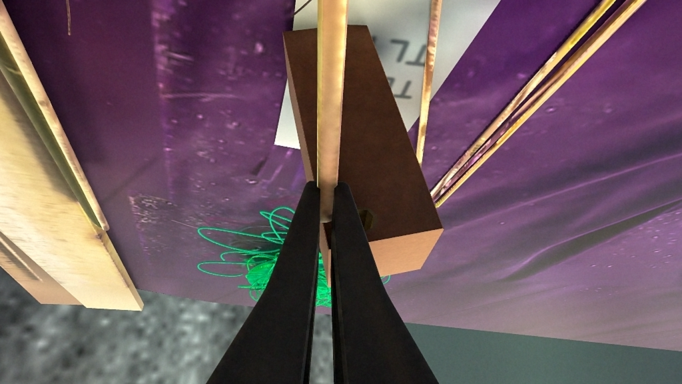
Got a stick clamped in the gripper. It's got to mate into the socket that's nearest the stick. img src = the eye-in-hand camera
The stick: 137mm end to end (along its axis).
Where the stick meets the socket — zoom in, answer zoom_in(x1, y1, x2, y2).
zoom_in(250, 110, 410, 270)
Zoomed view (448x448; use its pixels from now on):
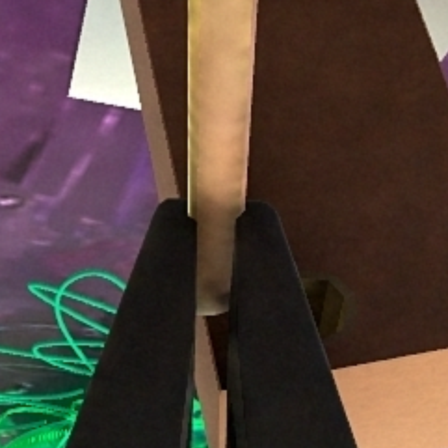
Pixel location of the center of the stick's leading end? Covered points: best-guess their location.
(213, 302)
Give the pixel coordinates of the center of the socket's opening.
(299, 311)
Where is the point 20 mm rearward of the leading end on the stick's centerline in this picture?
(216, 193)
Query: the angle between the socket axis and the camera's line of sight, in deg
27
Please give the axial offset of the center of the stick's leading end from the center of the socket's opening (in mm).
3.7
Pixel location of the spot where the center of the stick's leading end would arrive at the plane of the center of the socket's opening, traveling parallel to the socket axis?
(213, 319)
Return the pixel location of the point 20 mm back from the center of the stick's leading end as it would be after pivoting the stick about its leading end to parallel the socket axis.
(213, 191)
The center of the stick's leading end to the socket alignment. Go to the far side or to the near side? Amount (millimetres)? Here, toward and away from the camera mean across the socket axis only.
1.6 mm to the far side
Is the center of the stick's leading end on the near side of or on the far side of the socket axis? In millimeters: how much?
1.6 mm to the near side
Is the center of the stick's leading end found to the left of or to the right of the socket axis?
left
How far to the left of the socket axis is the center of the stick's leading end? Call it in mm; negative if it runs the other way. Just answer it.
8.5
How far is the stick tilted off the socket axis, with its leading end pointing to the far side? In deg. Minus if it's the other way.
1
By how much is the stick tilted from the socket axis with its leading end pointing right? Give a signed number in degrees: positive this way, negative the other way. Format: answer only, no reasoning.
-1
